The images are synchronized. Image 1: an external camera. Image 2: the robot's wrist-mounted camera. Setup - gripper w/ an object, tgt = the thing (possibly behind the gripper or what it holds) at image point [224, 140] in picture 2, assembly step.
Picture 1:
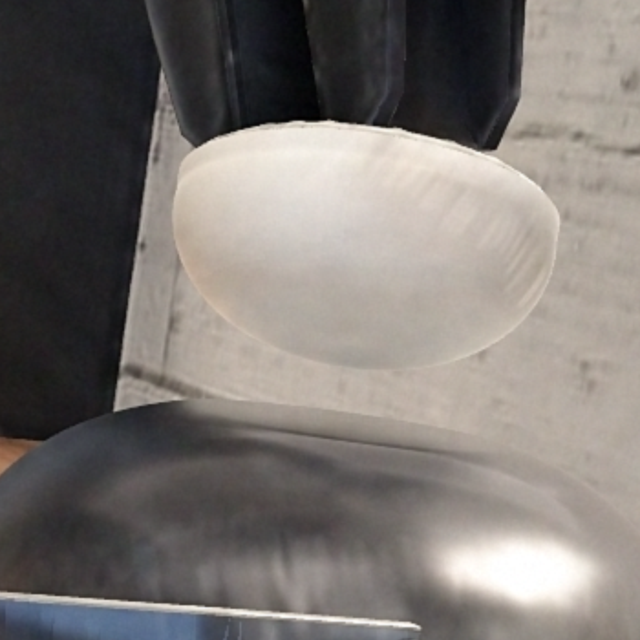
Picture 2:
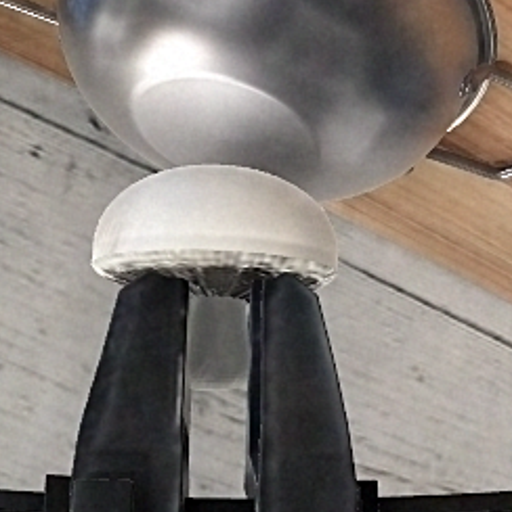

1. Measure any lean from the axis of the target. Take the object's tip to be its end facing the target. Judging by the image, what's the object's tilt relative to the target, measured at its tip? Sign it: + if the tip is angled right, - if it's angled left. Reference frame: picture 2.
-15°
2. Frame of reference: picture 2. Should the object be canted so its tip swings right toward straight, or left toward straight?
Right
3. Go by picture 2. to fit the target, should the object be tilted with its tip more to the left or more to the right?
right
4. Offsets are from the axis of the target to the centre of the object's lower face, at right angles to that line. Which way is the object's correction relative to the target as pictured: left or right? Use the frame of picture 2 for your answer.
Left
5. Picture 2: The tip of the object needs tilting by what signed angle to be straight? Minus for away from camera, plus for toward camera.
-12°
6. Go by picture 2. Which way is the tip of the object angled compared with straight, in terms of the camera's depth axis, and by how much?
Toward the camera, 12°
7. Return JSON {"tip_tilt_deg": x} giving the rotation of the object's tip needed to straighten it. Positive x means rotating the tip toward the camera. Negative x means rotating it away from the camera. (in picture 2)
{"tip_tilt_deg": -12}
